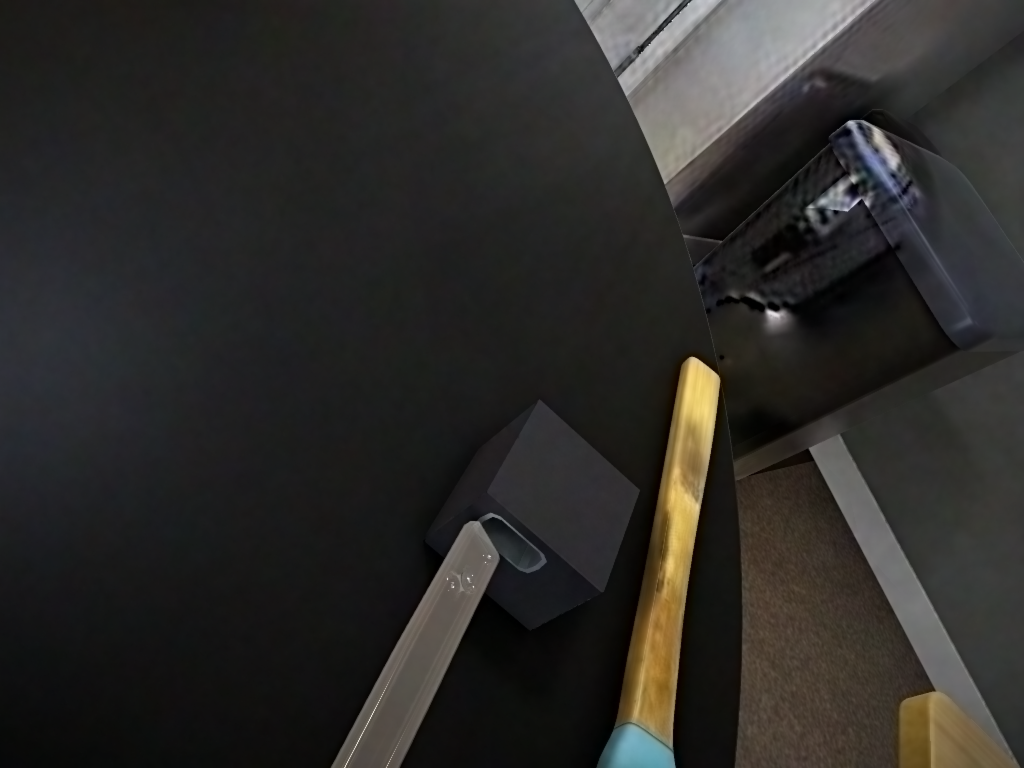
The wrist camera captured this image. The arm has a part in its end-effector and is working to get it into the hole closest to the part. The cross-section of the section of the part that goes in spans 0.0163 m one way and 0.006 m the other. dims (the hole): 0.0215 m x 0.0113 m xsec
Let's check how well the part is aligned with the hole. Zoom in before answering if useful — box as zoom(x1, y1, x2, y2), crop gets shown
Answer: zoom(380, 430, 650, 700)
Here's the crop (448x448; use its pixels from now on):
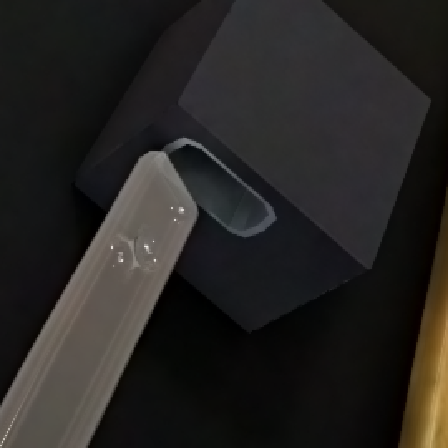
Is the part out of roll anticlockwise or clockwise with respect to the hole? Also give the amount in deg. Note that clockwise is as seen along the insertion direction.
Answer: 21° clockwise
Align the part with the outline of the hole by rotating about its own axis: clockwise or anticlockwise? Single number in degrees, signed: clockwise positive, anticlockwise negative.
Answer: -21
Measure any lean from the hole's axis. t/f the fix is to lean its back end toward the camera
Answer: false
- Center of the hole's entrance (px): [215, 188]
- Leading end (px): [172, 180]
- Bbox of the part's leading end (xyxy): [144, 146, 200, 214]
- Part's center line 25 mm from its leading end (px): [123, 272]
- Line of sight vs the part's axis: 44°
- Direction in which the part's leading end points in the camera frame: [0.30, -0.46, 0.83]
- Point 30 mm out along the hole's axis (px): [152, 313]
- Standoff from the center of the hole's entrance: 3 mm
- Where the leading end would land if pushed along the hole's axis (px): [178, 168]
